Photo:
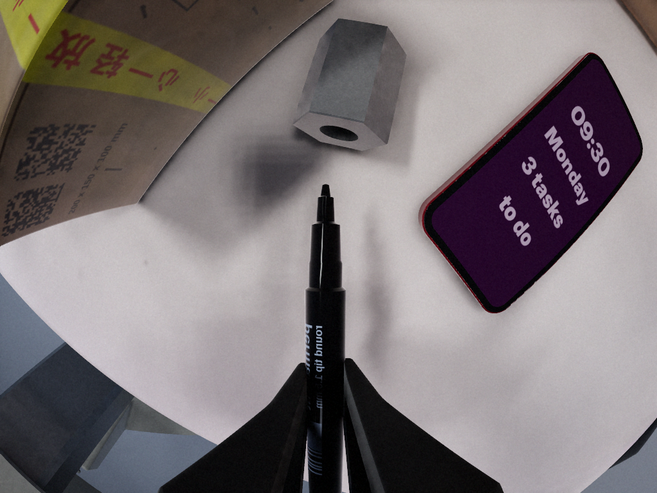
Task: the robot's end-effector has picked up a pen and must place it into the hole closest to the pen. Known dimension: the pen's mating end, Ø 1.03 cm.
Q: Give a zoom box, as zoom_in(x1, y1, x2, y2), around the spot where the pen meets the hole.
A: zoom_in(220, 60, 430, 270)
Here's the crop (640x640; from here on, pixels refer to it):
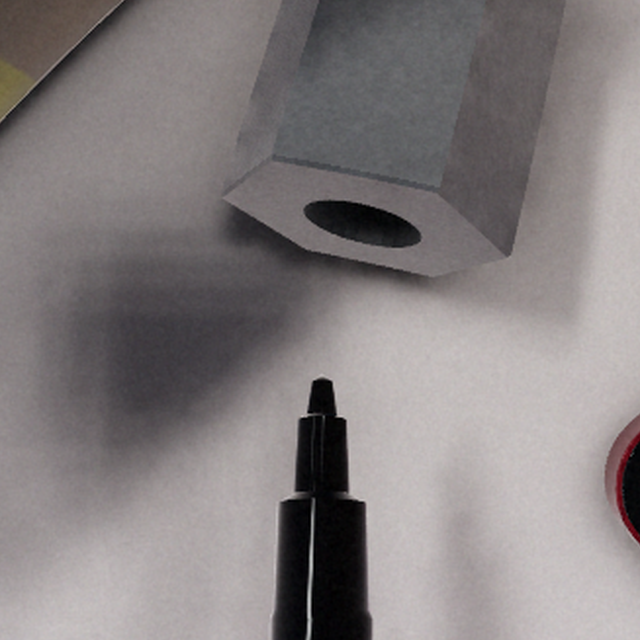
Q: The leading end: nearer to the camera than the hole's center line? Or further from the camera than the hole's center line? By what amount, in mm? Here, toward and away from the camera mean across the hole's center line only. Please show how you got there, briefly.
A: Leading end at (322, 373), hole at (362, 224)
Gap along the axis ≈ 19.9 mm
Pushed straight in, it lands at (363, 215)
Its miss has a component of 9.5 px nearer to the camera
Scale that way ≈ 2.65 px/mm
Offset = 9.5 / 2.65 = 3.6 mm
Final answer: Nearer, 3.6 mm
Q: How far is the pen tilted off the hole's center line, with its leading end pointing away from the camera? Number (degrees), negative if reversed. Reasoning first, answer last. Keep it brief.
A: If it were straight, the pen would be seen about 81° from end-on
It's seen about 76° from end-on
Its back end leans 81 - 76 = 5° nearer to the camera, so its leading end points further from the camera
Final answer: 5
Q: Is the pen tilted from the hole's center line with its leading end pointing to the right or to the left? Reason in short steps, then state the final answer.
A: Leading end at (322, 373)
20 mm back along its center line: (321, 547)
If it were straight, that would be at (279, 542)
The difference has a component of 41.8 px to the right
At about 8.86 px/mm, that's 41.8 / 8.86 = 4.7 mm
Its back end leans asin(4.7 / 20) = 14° that way, so its leading end points to the left
Final answer: Left
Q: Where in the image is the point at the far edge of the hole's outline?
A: (357, 242)
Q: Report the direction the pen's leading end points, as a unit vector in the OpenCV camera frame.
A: [0.00, -1.00, 0.03]
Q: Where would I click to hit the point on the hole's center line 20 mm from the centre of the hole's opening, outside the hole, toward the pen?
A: (322, 379)
